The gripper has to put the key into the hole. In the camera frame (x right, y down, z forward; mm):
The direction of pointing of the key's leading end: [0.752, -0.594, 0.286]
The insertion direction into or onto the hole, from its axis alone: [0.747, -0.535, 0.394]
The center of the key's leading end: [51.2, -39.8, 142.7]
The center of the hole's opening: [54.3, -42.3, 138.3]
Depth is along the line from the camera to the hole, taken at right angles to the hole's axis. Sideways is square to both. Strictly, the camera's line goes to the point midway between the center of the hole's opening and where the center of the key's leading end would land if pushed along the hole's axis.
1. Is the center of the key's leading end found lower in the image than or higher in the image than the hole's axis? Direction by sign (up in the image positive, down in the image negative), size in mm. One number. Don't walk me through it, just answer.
0

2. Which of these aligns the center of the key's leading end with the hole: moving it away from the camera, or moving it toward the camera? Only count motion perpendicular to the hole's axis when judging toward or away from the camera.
Toward

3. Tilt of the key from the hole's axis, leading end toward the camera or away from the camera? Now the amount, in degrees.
Toward, 7°

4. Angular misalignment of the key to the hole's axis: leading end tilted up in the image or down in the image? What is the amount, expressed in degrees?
Up, 3°
